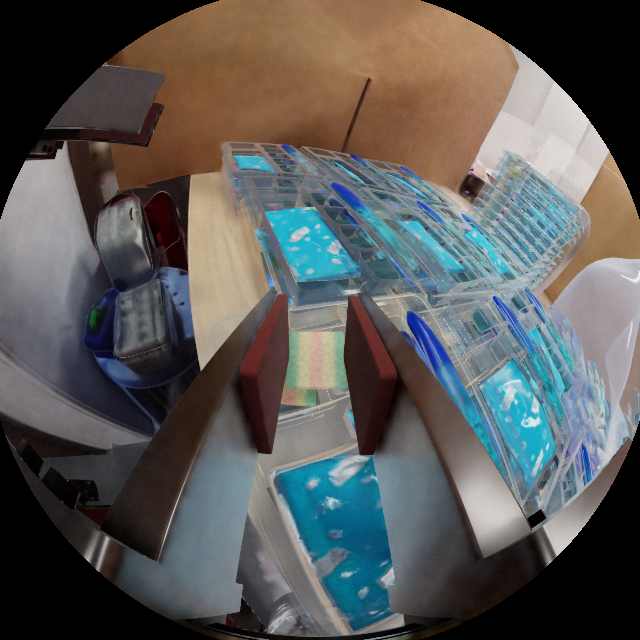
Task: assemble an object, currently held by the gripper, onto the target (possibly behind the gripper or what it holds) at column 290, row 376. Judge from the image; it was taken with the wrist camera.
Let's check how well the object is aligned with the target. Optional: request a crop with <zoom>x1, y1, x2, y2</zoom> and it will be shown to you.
<zoom>210, 270, 380, 440</zoom>
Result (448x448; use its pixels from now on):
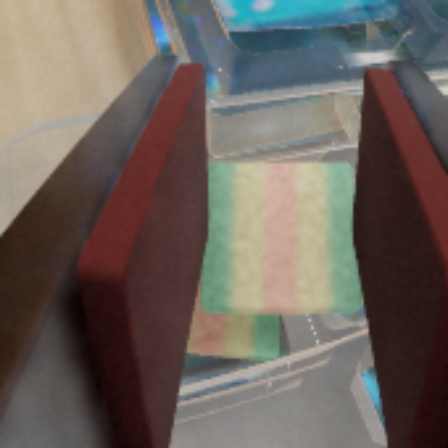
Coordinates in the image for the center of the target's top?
[213, 281]
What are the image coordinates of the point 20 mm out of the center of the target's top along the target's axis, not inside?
[234, 219]
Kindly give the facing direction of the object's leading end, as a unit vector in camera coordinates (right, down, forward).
[-0.04, 0.54, 0.84]
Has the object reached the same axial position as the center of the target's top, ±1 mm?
No
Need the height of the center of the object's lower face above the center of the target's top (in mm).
10.6 mm
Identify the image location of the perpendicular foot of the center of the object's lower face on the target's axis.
[223, 251]
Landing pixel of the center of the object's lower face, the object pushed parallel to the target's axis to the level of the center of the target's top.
[264, 269]
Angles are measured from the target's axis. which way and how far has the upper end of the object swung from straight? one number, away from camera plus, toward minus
-7.9°
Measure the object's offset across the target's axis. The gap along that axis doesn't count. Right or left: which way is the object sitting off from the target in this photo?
right
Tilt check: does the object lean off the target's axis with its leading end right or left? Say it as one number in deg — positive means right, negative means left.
9.5
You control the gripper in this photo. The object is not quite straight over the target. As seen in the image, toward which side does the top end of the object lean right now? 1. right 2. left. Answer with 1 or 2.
2
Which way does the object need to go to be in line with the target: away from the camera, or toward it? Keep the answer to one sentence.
It needs to go toward the camera.
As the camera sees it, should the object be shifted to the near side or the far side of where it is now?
the near side
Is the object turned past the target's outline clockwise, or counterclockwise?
counterclockwise
